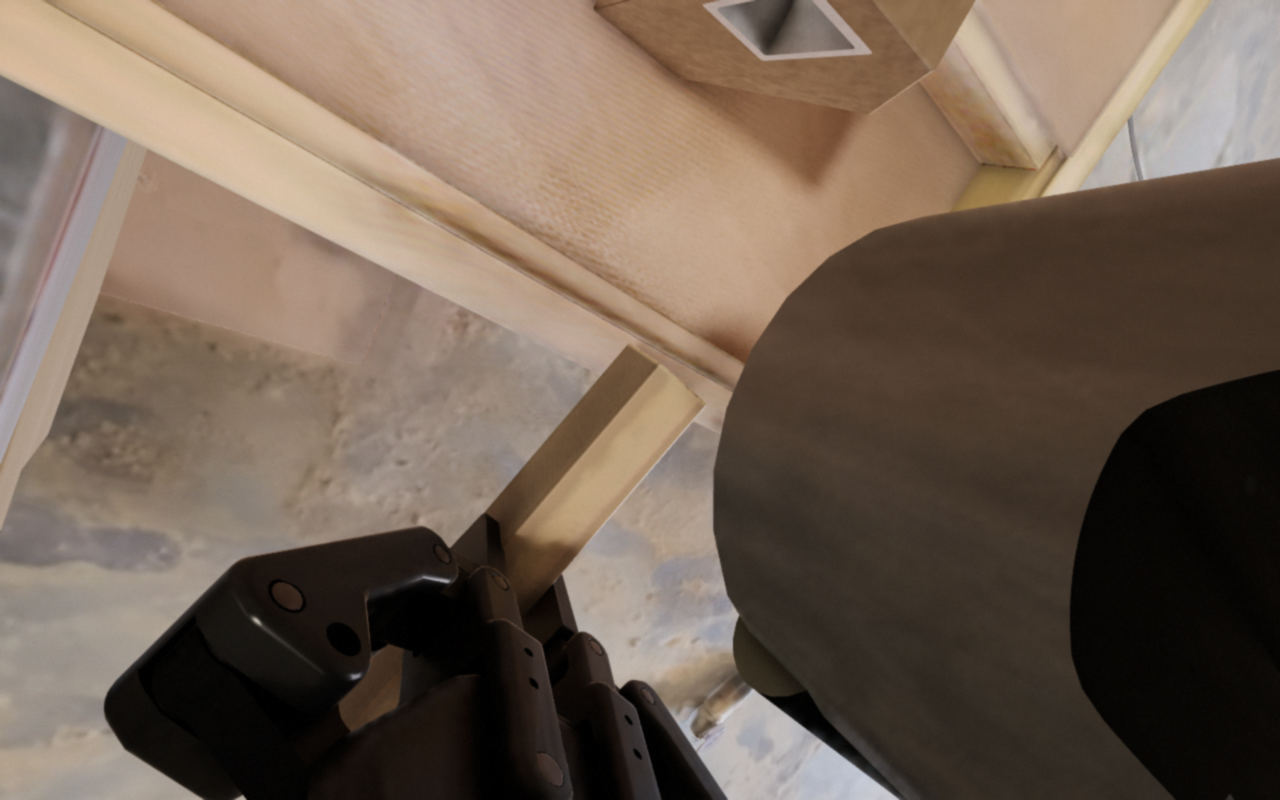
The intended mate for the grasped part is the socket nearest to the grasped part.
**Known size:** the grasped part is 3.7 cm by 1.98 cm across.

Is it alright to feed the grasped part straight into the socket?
No. Tilt the grasped part's back end 12 degrees right and 9 degrees away from the camera, pivoting on its leading end. Turn it 16 degrees clockwise, as seen from its back end. Shift the grasped part 18 mm left and 3 mm toward the camera. Then slide it straight in.
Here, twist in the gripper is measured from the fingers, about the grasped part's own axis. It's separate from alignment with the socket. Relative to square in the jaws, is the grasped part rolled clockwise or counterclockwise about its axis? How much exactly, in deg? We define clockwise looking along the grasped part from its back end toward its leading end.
0 degrees
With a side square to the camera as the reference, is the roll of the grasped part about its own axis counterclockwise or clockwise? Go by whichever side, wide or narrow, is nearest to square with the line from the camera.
Clockwise
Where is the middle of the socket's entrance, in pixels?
(781, 27)
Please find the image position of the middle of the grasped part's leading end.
(665, 371)
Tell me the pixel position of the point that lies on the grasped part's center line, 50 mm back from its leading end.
(562, 491)
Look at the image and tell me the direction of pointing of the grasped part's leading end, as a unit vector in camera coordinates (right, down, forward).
[0.65, -0.76, -0.02]
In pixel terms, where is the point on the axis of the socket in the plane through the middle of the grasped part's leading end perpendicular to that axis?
(615, 345)
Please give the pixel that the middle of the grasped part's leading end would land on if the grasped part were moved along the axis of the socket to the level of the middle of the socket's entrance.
(833, 63)
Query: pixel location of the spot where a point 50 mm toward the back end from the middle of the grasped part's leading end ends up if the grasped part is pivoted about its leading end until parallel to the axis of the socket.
(593, 503)
